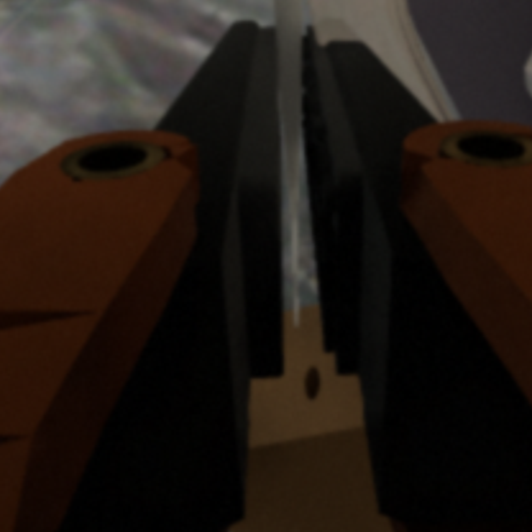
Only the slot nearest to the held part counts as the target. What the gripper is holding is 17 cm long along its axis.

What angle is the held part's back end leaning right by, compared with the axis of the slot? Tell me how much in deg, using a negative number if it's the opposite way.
11.6

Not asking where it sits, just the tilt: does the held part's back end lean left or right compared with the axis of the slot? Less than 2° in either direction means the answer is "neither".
right

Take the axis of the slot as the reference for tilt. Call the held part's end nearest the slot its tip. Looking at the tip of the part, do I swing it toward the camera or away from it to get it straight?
Toward

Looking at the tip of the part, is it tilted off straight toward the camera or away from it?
Away

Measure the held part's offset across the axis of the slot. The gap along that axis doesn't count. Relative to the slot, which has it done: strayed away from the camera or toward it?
away

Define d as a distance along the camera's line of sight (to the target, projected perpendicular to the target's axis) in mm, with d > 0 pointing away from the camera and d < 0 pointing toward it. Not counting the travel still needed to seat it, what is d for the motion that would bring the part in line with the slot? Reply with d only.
-2.3
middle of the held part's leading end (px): x=296, y=328
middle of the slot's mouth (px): x=312, y=382
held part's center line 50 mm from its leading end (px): x=291, y=121
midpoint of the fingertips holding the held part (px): x=290, y=87
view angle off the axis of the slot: 41.1°

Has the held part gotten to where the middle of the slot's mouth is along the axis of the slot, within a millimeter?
no
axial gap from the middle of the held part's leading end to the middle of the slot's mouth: 15.2 mm
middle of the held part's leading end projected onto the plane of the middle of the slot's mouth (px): x=311, y=374
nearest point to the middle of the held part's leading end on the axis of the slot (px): x=297, y=336
